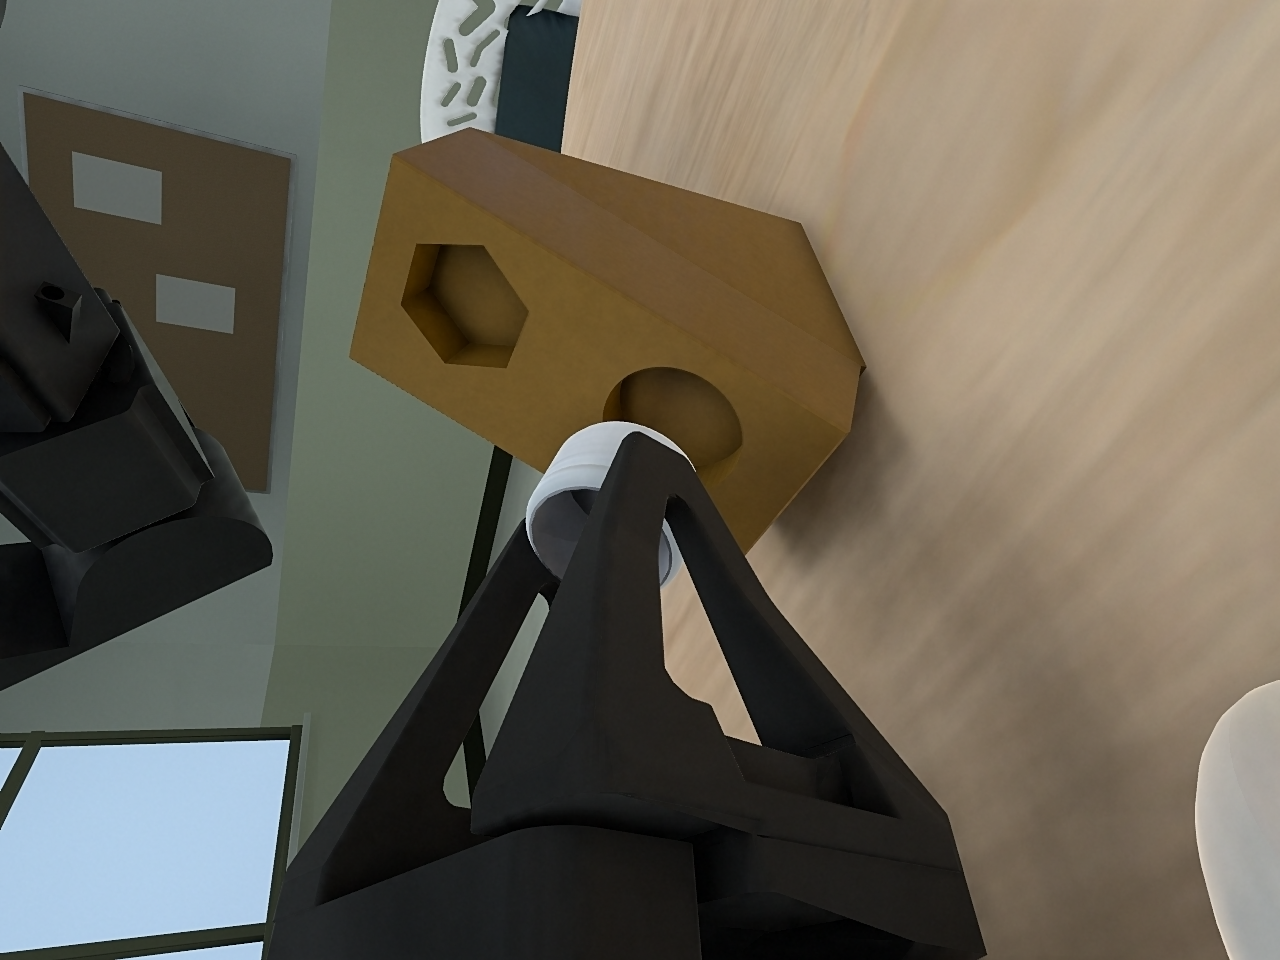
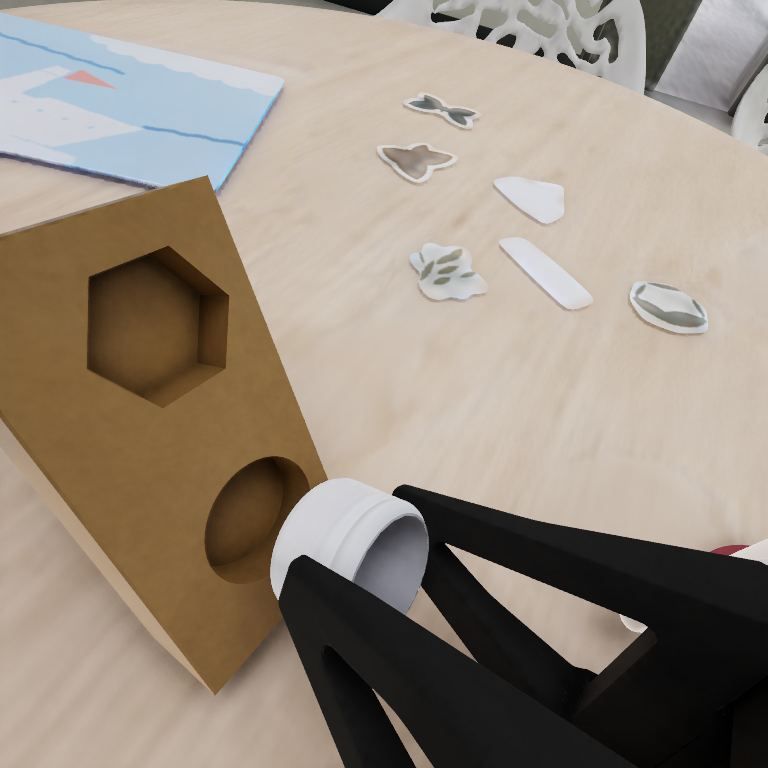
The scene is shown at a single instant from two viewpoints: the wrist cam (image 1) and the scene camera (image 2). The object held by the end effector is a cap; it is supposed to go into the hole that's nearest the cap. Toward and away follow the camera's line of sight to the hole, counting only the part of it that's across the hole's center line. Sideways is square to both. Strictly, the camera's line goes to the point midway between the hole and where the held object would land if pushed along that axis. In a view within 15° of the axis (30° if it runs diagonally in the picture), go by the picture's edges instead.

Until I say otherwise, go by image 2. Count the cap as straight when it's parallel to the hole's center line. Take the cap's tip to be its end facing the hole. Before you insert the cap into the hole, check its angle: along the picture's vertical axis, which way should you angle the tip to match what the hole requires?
Down
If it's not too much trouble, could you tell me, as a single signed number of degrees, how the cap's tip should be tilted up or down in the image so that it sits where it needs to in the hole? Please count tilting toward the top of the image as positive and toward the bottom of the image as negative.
-2.2°
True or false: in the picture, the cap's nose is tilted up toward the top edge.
True
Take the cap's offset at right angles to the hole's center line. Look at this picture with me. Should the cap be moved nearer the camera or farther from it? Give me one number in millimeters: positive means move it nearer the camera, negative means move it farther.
-2.5 mm
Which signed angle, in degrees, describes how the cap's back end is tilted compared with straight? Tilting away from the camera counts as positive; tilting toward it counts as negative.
+2.5°
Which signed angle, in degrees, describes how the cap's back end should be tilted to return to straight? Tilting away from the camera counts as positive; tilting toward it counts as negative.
-2.5°
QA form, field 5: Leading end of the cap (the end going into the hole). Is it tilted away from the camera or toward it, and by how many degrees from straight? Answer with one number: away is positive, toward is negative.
-2.5°
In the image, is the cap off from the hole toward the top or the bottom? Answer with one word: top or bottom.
top
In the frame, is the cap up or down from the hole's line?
It's up from the line in the frame.
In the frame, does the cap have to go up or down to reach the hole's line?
It has to go down in the frame.
